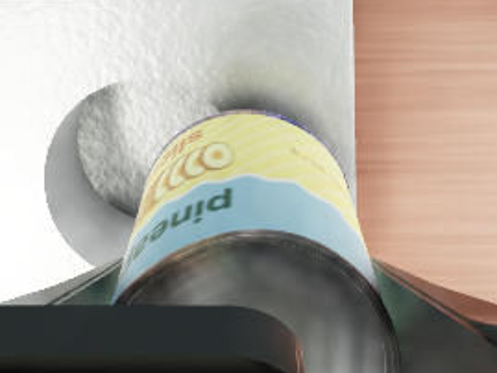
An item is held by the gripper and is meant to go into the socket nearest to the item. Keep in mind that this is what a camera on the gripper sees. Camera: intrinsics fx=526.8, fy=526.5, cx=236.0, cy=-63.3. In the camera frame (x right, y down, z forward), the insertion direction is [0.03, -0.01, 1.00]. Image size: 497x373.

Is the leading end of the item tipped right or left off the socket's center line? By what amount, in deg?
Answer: left, 2°
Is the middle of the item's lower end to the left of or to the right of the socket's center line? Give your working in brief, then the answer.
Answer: Leading end at x=246, y=207, socket at x=144, y=179
Gap along the axis ≈ 5.1 mm
Pushed straight in, it lands at x=246, y=199
Its miss has a component of 104.3 px right
Scale that way ≈ 3.12 px/mm
Offset = 104.3 / 3.12 = 33.4 mm
=> right
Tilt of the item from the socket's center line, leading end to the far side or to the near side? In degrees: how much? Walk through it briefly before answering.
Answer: If it were straight, the item would be seen about 28° from end-on
It's seen about 35° from end-on
Its back end leans 35 - 28 = 7° to the far side, so its leading end points to the near side
=> near side, 7°
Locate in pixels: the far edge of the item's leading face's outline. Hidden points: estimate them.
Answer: x=224, y=298
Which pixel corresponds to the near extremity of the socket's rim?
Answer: x=166, y=79
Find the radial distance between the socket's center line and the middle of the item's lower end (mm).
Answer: 33.5 mm
